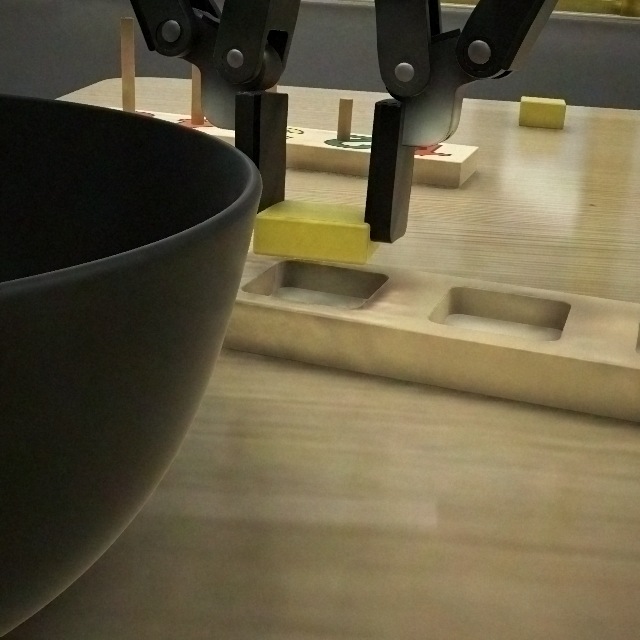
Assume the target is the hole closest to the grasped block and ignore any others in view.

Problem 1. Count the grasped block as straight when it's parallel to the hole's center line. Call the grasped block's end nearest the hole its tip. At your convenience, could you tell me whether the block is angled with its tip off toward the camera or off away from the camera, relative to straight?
Toward
